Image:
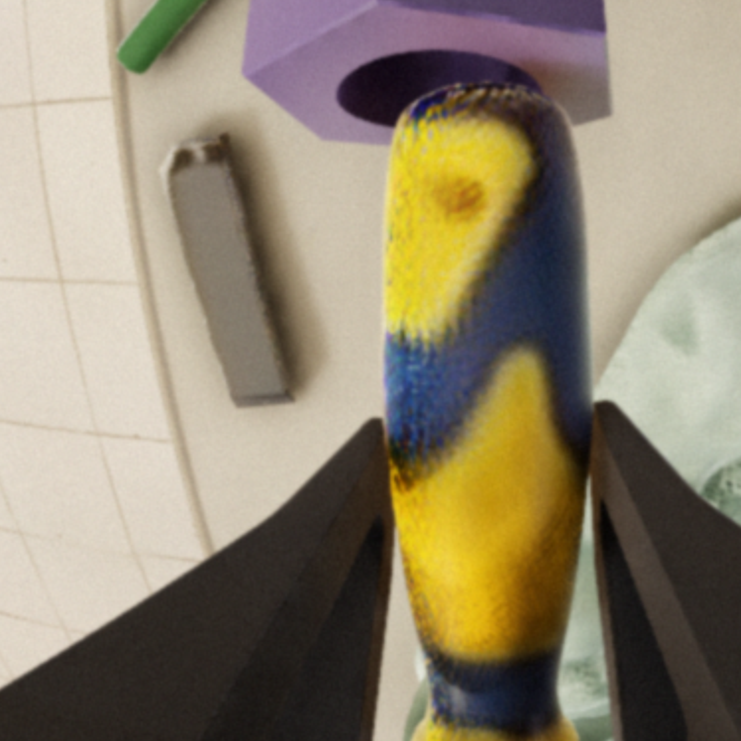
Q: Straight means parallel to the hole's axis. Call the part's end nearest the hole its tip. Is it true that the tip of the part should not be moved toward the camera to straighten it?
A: Yes
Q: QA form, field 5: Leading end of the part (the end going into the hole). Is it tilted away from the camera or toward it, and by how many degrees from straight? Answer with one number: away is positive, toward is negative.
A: -4.1°
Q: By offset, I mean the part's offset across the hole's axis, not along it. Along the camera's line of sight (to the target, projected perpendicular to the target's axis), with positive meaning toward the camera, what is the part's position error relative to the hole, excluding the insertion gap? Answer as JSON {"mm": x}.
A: {"mm": 2}
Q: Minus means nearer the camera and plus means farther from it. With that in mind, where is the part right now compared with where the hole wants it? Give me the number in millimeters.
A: -2 mm
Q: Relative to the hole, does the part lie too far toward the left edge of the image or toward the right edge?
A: It lies too far toward the right edge.
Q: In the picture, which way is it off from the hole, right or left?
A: right
